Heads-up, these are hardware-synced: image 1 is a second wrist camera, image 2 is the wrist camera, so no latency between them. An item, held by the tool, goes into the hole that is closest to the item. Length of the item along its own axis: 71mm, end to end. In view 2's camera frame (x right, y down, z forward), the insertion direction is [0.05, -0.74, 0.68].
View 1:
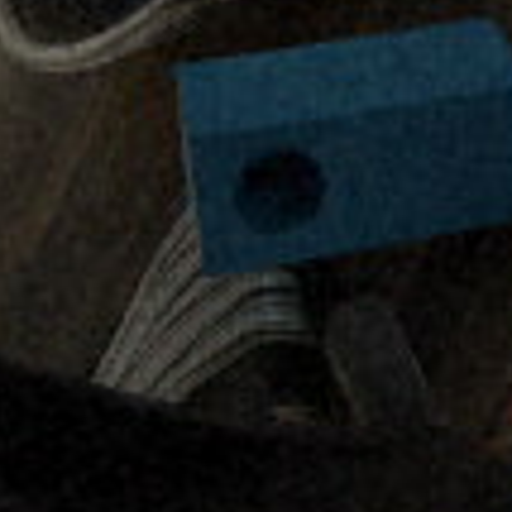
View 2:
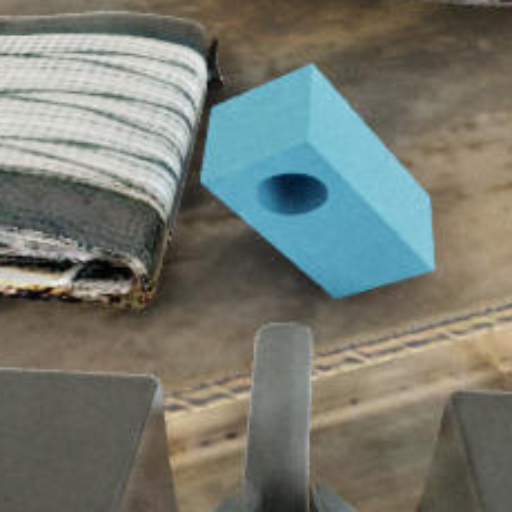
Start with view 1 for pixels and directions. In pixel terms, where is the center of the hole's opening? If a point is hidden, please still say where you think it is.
[279, 191]
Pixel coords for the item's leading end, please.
[353, 320]
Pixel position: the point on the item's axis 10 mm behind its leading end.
[378, 370]
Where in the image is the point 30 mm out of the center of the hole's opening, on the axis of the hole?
[315, 316]
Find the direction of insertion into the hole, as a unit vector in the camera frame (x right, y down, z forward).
[-0.26, -0.44, 0.86]
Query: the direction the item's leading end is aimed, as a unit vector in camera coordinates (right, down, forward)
[-0.39, -0.50, 0.78]
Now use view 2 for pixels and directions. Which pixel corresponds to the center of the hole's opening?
[291, 194]
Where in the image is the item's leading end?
[284, 328]
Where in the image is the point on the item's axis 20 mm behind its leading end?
[278, 433]
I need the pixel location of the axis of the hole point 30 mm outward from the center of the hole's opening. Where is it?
[283, 319]
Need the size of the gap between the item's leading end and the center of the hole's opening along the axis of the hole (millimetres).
28.2
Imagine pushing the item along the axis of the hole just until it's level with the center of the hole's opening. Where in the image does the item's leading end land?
[292, 212]
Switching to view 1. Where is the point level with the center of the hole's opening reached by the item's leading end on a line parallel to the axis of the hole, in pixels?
[315, 204]
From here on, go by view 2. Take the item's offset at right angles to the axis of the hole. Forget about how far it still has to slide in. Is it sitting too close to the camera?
No
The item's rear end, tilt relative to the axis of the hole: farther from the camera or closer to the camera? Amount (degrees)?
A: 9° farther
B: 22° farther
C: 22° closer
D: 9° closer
A
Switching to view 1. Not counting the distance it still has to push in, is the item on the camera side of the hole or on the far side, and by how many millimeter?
On the far side, 4.5 mm.
